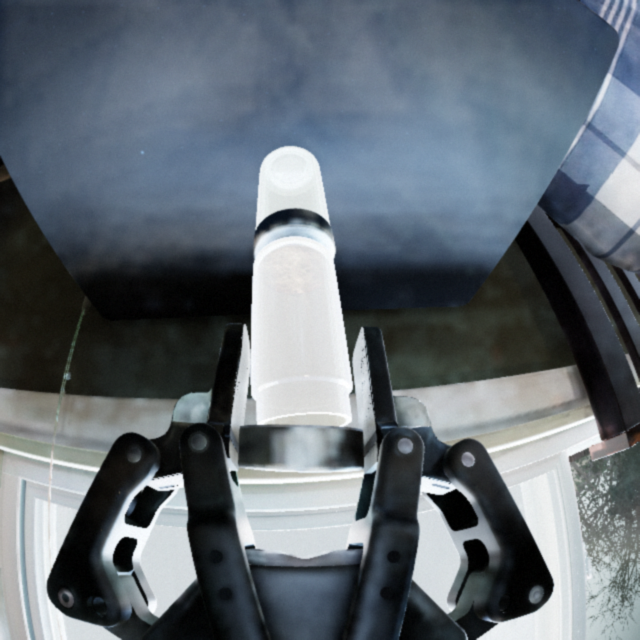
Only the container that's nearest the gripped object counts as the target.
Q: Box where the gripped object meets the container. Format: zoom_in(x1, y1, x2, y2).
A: zoom_in(160, 330, 380, 550)
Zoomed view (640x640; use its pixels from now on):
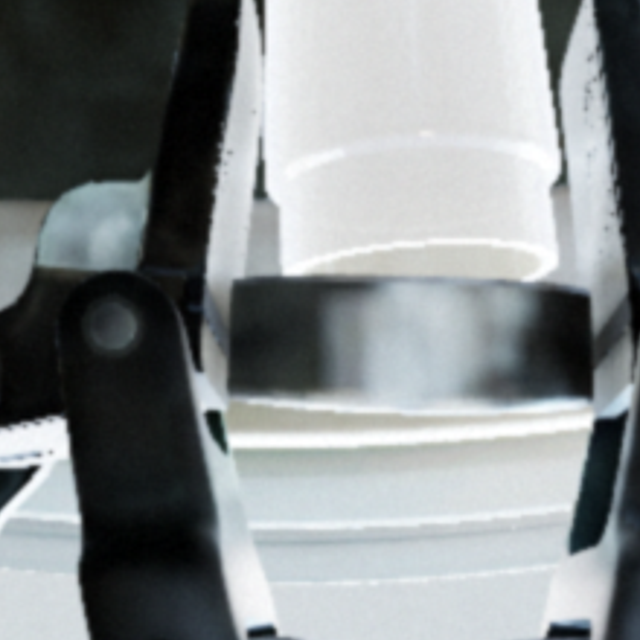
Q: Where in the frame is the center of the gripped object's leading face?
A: (408, 295)
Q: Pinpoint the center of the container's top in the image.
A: (420, 276)
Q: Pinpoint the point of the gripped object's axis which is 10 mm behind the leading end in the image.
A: (407, 377)
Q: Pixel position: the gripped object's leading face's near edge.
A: (403, 275)
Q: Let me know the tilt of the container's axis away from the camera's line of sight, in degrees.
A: 77°
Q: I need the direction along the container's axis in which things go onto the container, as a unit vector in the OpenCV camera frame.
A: [-0.09, -0.85, 0.53]
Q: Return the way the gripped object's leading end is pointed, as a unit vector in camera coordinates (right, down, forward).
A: [0.01, -0.90, 0.43]
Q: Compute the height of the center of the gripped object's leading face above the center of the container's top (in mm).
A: 6 mm
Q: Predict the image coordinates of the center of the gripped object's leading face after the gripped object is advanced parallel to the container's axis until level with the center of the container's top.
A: (405, 246)
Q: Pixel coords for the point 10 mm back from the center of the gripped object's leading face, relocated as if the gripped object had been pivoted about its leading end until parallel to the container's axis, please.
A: (415, 376)
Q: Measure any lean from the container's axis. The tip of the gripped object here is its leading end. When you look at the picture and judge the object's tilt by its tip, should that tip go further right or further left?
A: The tip should go further left.
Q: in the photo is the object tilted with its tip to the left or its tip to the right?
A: right
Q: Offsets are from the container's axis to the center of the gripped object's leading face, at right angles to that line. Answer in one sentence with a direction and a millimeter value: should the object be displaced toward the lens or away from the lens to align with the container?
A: It should be displaced 17 mm away from the lens.
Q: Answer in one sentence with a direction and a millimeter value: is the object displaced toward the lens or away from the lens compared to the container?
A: It is displaced 17 mm toward the lens.
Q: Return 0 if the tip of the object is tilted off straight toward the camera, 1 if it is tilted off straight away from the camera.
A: 0
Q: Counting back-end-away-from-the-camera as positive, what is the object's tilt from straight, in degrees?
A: 7 degrees
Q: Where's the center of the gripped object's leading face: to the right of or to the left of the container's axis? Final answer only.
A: Left
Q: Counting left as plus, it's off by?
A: 2 mm
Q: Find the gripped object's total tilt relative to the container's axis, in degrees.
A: 9°
